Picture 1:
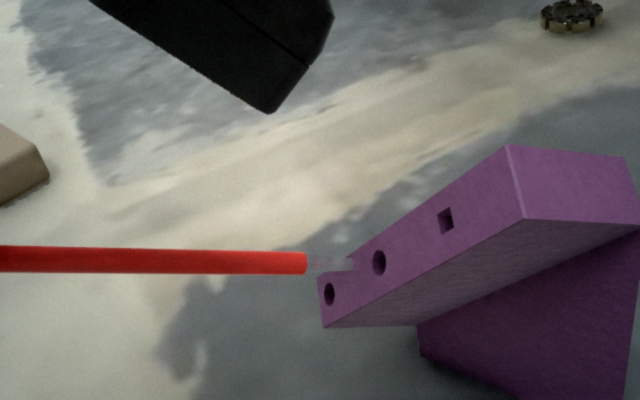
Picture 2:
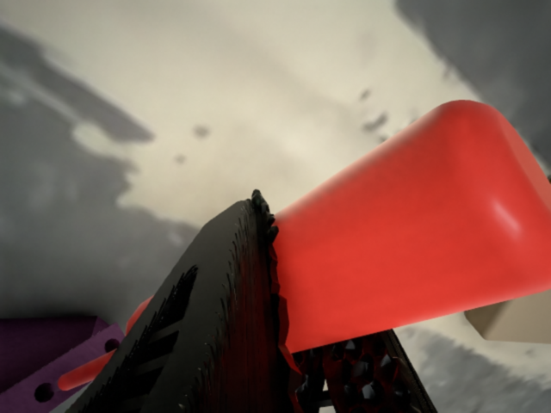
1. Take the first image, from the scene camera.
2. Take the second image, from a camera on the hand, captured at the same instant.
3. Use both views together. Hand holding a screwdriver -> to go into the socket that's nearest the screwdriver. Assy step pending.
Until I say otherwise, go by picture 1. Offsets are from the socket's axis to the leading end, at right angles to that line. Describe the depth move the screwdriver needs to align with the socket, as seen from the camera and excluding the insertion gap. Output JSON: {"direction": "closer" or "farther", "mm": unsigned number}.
{"direction": "closer", "mm": 1.7}
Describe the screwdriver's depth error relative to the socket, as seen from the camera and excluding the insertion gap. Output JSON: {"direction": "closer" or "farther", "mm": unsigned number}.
{"direction": "farther", "mm": 1.7}
